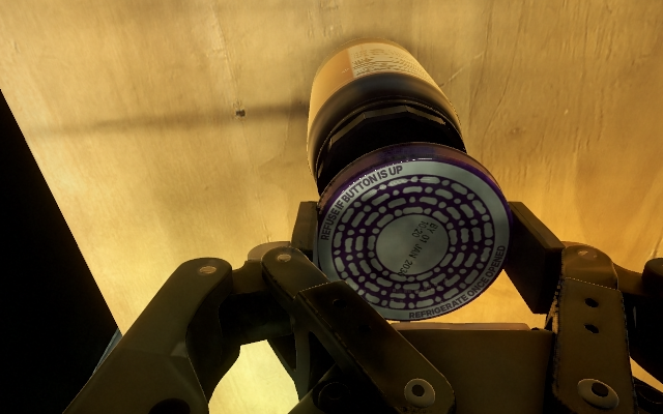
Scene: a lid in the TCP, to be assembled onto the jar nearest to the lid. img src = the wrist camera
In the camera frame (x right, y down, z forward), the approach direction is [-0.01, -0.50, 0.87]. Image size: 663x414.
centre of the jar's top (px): [394, 185]
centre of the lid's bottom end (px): [408, 232]
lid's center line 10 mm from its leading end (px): [412, 249]
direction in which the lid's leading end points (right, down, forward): [0.00, -0.49, 0.87]
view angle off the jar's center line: 29°
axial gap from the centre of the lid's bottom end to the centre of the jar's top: 27.1 mm
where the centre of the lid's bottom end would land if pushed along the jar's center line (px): [397, 195]

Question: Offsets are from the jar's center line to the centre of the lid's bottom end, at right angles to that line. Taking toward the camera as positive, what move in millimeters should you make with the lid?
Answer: 4.9 mm

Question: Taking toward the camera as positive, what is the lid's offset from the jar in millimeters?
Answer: -4.9 mm

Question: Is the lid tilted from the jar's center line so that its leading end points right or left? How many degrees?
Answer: right, 1°

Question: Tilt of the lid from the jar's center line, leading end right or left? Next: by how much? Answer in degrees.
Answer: right, 1°

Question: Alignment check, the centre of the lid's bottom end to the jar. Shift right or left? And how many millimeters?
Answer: left, 0.1 mm
